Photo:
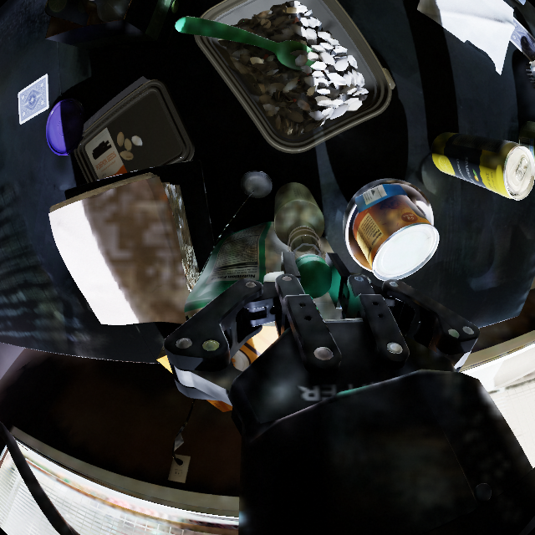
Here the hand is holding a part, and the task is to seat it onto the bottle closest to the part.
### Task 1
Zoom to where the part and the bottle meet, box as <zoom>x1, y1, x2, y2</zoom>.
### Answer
<zoom>260, 210, 360, 310</zoom>
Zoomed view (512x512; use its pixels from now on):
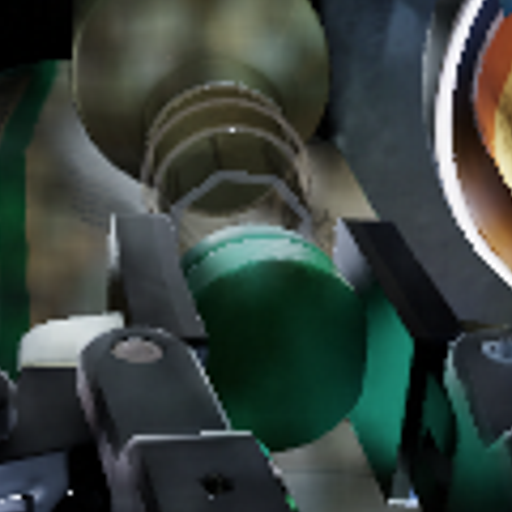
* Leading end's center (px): (250, 315)
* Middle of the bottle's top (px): (238, 237)
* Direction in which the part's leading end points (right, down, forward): [-0.02, -0.30, 0.95]
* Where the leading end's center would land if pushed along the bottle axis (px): (241, 273)
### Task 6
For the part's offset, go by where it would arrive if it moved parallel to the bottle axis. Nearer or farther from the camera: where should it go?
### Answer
nearer
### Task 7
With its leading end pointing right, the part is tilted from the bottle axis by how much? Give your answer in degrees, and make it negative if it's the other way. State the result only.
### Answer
-6
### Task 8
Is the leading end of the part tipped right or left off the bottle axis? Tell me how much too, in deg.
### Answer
Left, 6°
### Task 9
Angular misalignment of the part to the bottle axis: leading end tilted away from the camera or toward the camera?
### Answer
Away
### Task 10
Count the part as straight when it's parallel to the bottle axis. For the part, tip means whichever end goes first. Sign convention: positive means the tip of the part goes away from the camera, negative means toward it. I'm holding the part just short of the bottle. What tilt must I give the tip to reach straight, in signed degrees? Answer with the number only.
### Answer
-10
